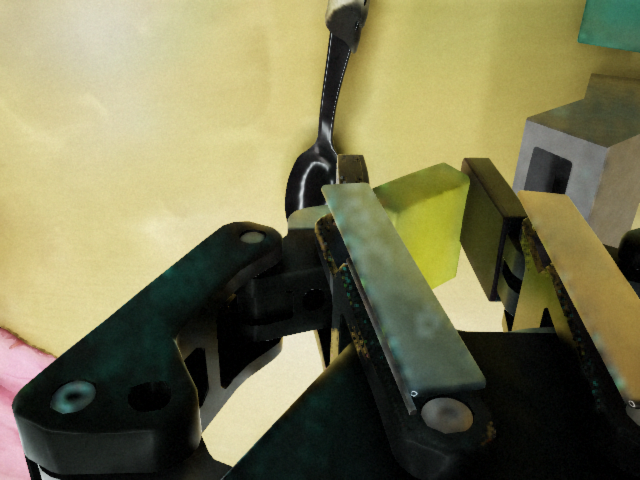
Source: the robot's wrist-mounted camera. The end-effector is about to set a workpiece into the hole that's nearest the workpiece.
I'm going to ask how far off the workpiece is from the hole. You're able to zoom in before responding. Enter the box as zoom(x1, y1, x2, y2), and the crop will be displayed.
zoom(330, 50, 640, 360)
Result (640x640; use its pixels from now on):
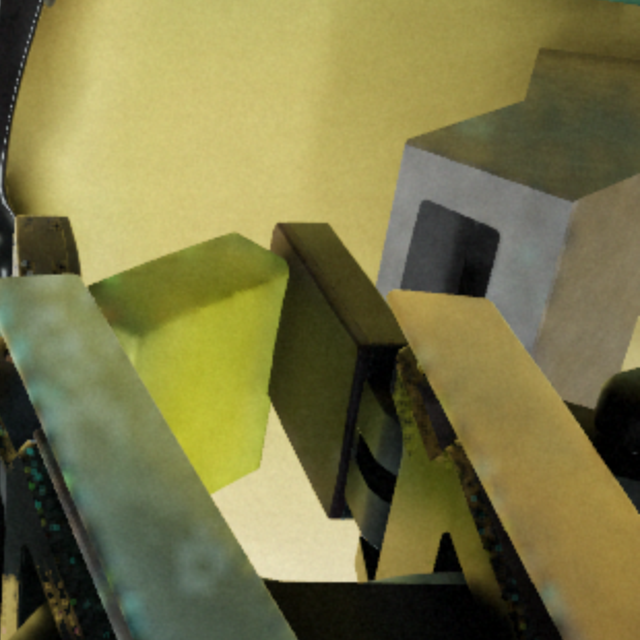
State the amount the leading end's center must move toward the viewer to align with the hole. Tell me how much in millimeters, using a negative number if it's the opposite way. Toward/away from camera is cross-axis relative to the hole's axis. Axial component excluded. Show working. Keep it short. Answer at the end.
Leading end at (249, 350), hole at (435, 317)
Gap along the axis ≈ 43.3 mm
Pushed straight in, it lands at (441, 268)
Its miss has a component of 26.5 px toward the viewer
Scale that way ≈ 5.52 px/mm
Offset = 26.5 / 5.52 = 4.8 mm
So: -4.8
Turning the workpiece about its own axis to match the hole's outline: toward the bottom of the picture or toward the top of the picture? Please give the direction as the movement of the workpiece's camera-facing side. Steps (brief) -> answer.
Across its leading end, its midline runs from (217, 332) to (283, 370)
Matched to the hole, that would run from (216, 333) to (283, 368)
So it's rolled about 2° toward the bottom of the picture
So: up
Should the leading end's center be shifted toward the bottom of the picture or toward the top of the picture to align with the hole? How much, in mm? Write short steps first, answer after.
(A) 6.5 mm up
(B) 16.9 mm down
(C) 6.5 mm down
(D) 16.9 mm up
Leading end at (249, 350), hole at (435, 317)
Gap along the axis ≈ 43.3 mm
Pushed straight in, it lands at (441, 268)
Its miss has a component of 42.5 px toward the top of the picture
Scale that way ≈ 6.58 px/mm
Offset = 42.5 / 6.58 = 6.5 mm
So: C
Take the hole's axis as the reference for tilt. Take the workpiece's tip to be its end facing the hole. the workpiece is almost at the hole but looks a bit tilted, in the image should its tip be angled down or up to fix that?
its tip should be angled down.
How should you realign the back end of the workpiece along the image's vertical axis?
Tilt it up
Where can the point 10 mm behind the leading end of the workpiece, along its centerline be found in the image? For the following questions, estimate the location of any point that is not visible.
(197, 375)
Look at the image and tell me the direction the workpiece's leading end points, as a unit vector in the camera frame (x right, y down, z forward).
[0.78, -0.34, 0.52]
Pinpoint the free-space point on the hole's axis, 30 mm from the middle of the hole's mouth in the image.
(310, 375)
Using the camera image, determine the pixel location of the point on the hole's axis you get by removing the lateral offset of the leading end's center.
(246, 404)
